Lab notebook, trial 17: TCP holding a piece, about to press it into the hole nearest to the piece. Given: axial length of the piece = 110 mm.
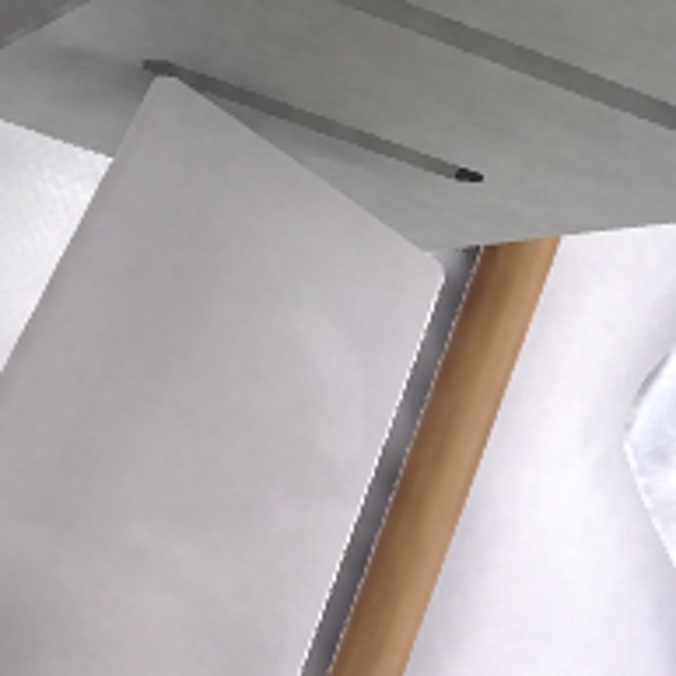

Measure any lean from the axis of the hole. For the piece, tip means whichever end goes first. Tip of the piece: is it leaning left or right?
Right.
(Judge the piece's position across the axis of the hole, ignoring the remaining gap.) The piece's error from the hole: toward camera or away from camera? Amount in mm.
Away from camera, 2.7 mm.
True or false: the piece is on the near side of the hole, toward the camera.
False
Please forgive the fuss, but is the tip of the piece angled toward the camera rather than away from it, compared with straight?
No
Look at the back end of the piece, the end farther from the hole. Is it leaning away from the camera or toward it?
Toward it
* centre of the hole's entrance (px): (316, 122)
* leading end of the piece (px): (303, 178)
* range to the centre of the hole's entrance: 21.6 cm
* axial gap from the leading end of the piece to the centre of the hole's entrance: 5.2 mm
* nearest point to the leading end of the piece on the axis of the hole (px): (302, 173)
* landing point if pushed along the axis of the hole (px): (317, 128)
